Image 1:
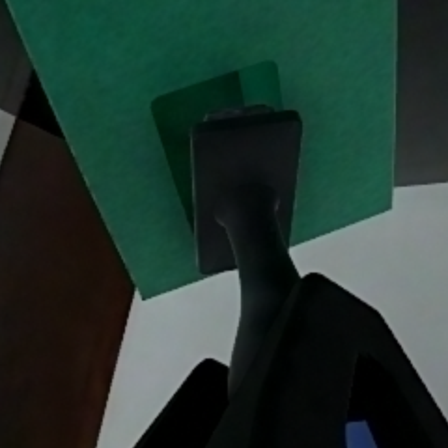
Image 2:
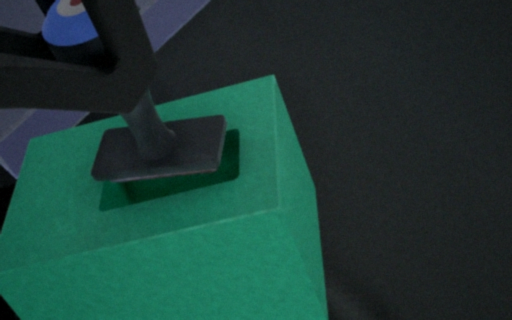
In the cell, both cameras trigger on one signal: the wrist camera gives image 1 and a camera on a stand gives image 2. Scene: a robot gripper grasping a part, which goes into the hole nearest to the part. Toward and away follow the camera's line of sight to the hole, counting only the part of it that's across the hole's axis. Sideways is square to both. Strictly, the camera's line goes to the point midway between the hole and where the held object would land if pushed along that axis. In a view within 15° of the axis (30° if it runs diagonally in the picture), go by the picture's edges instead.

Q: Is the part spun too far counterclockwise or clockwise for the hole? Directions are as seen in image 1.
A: Clockwise

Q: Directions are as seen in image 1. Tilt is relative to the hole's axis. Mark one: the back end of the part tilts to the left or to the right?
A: left

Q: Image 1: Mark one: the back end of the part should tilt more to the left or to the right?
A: right

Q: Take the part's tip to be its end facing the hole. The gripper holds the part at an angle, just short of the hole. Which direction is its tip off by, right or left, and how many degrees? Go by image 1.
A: Right, 6 degrees
